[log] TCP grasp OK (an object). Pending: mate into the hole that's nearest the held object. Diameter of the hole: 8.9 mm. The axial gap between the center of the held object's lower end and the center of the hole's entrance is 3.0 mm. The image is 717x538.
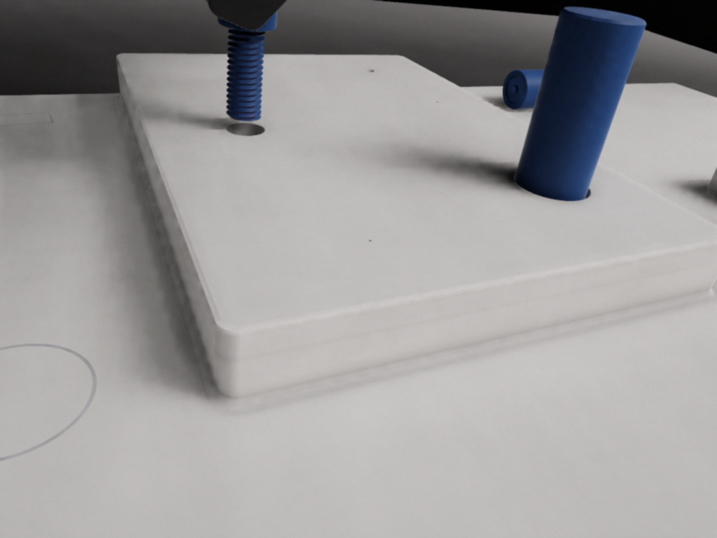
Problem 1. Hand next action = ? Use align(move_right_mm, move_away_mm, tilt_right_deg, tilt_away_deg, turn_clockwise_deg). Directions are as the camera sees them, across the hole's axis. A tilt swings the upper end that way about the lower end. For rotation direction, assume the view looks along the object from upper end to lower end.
align(0.4, -0.3, -2, 0, 0)
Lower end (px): (243, 115)
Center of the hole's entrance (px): (245, 128)
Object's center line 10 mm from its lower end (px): (244, 73)
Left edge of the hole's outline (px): (226, 127)
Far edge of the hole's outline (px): (245, 122)
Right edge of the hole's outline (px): (264, 129)
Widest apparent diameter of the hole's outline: 38 px
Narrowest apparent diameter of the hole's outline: 13 px
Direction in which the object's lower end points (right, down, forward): [-0.13, 0.84, 0.52]
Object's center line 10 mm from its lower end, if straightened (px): (243, 73)
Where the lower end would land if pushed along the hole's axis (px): (243, 128)
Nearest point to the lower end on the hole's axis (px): (245, 116)
